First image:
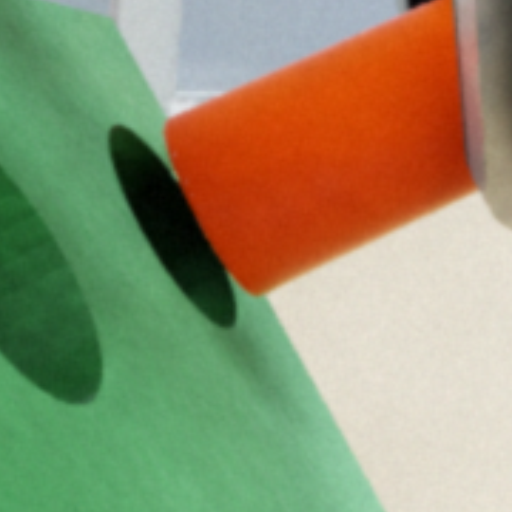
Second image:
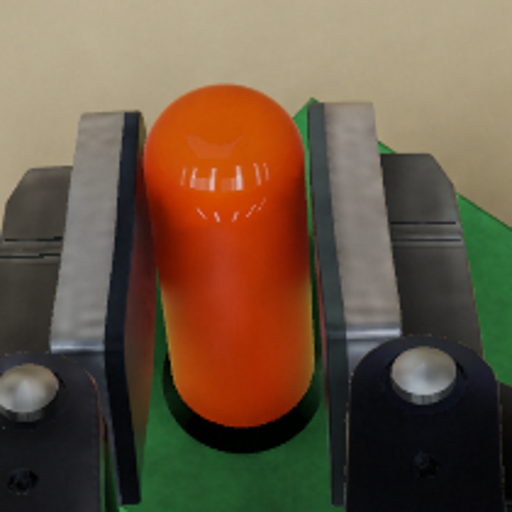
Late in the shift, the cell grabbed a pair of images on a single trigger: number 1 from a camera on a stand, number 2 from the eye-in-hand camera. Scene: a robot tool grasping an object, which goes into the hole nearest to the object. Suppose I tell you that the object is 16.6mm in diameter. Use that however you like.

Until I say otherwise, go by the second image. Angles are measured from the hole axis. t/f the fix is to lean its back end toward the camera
true
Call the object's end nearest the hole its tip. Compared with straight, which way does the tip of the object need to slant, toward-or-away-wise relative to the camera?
Away from the camera
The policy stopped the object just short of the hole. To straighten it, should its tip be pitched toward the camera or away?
Its tip should be pitched away from the camera.
